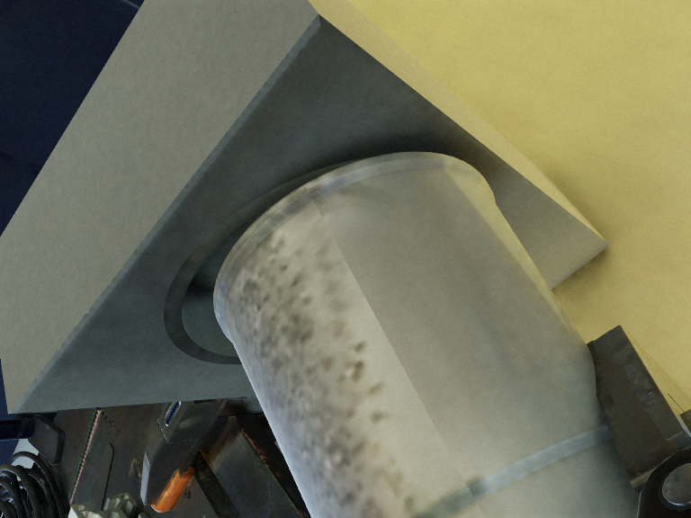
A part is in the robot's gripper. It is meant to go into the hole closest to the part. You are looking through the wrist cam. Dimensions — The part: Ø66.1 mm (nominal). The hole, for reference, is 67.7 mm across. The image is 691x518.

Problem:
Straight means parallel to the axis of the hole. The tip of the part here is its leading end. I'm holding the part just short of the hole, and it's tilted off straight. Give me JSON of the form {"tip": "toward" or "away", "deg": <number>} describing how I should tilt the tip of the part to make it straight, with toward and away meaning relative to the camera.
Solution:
{"tip": "toward", "deg": 5}

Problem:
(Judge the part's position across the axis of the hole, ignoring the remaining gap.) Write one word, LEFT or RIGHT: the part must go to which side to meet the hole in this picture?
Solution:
LEFT

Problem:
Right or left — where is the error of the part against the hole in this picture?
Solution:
Right

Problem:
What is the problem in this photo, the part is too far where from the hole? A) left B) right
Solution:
B

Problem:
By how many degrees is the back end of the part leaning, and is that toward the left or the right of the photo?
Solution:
2°, toward the left.

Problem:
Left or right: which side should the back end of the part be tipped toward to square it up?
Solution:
Right

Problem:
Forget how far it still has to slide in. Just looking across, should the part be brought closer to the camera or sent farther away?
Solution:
farther away

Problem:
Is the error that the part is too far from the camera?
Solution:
No
